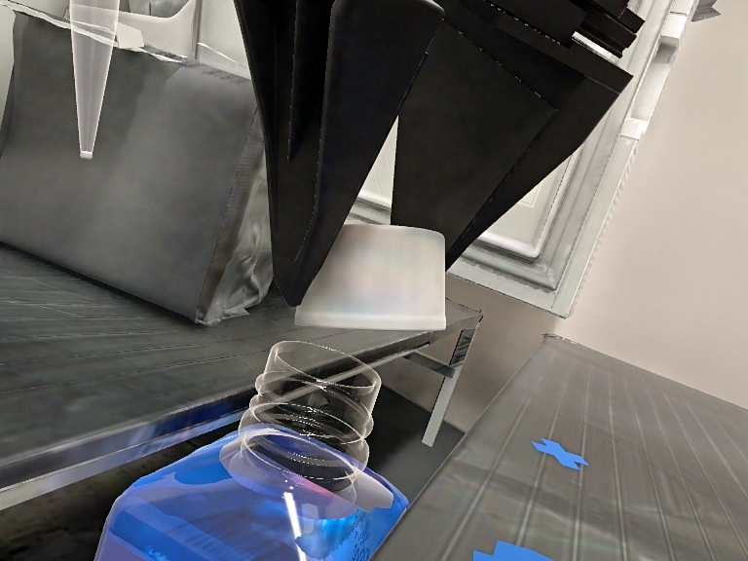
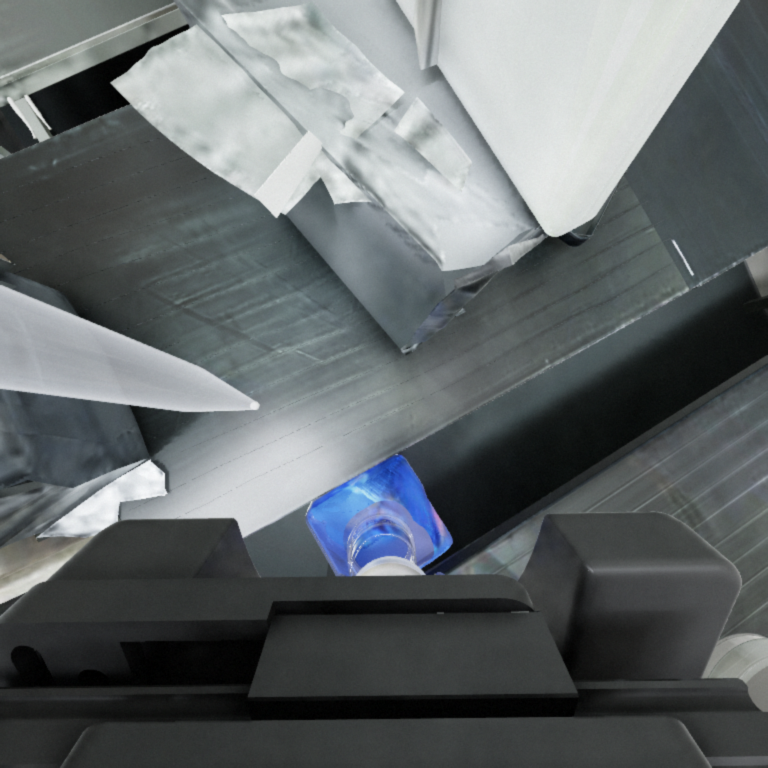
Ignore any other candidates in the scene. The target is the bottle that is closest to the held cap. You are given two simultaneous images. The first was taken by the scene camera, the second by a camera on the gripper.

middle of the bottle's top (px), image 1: (327, 362)
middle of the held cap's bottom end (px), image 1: (370, 326)
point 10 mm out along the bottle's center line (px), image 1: (338, 329)
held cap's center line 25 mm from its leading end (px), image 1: (373, 234)
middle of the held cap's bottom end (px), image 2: (391, 607)
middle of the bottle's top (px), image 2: (383, 567)
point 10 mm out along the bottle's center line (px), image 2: (385, 577)
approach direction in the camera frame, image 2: [-0.10, 0.09, 0.99]
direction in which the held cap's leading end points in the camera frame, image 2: [0.01, 0.40, 0.92]
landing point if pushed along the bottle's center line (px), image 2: (387, 589)
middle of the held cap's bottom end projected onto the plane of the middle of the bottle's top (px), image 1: (352, 378)
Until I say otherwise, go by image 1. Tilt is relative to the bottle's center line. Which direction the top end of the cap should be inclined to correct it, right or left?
It should be inclined to the right.
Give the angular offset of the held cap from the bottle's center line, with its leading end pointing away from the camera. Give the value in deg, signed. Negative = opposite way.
-10
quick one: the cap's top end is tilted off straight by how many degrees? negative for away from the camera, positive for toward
-10°
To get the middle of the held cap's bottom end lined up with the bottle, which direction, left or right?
left
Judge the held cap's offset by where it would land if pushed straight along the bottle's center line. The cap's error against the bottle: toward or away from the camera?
Toward
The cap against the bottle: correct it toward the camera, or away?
away
